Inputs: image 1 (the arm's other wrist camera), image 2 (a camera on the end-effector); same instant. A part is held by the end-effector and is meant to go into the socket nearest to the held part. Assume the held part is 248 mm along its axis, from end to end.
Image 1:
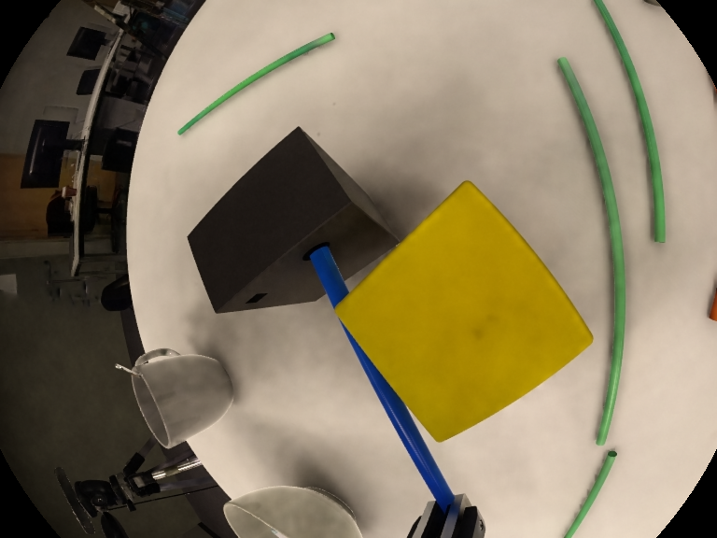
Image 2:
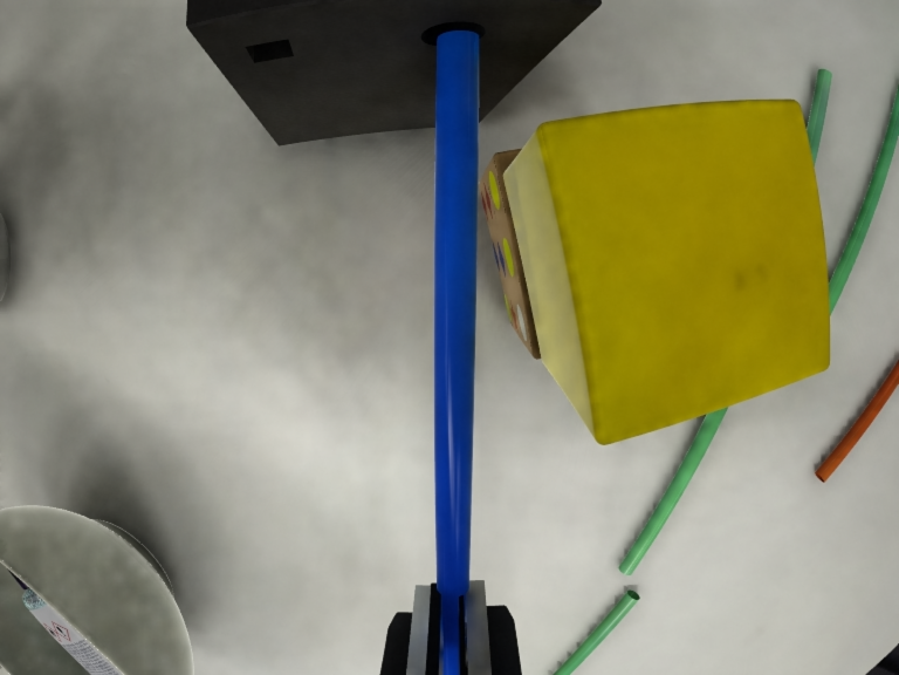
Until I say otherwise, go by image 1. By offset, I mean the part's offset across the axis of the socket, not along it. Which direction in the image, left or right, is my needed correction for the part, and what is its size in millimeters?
Left, 0.8 mm
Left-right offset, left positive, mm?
-0.8 mm
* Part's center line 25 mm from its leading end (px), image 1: (347, 310)
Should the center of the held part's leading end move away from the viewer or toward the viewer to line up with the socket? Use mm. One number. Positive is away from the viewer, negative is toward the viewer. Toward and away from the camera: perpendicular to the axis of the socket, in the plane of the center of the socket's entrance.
0.4
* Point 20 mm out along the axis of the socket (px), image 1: (342, 295)
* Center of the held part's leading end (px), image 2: (458, 36)
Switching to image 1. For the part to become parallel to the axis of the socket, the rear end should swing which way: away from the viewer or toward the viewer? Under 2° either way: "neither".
Toward
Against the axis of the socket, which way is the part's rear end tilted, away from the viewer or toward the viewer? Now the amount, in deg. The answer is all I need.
4° away
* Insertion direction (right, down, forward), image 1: [-0.52, -0.83, 0.21]
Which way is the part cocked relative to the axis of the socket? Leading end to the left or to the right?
Right
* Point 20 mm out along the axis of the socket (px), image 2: (465, 128)
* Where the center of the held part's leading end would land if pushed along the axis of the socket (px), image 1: (317, 250)
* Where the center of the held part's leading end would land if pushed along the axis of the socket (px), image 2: (457, 34)
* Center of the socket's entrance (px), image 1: (316, 251)
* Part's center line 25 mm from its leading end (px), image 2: (458, 157)
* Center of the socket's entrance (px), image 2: (453, 34)
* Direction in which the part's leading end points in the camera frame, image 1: [-0.45, -0.88, 0.14]
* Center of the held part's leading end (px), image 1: (318, 251)
